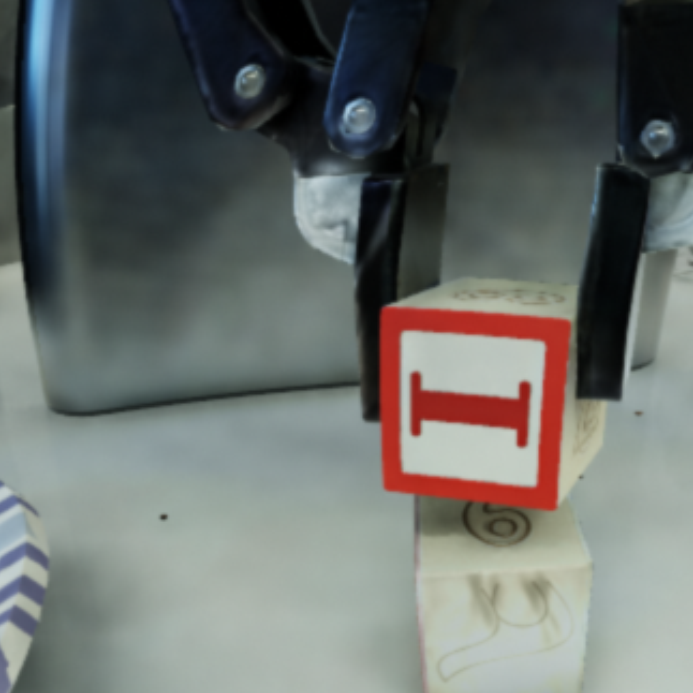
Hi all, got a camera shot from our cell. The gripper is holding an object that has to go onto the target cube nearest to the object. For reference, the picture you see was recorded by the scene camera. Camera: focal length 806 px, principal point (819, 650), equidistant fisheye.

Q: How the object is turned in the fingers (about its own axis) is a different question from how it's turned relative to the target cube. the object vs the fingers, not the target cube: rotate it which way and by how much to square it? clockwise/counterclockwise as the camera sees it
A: counterclockwise, 9°
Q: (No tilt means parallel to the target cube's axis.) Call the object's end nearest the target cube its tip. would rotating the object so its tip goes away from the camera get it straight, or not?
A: yes
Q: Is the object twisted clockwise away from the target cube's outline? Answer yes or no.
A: Yes
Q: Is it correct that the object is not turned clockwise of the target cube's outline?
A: No
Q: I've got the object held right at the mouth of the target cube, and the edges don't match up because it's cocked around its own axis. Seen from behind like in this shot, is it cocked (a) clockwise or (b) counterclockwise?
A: a
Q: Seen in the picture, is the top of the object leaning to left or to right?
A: left
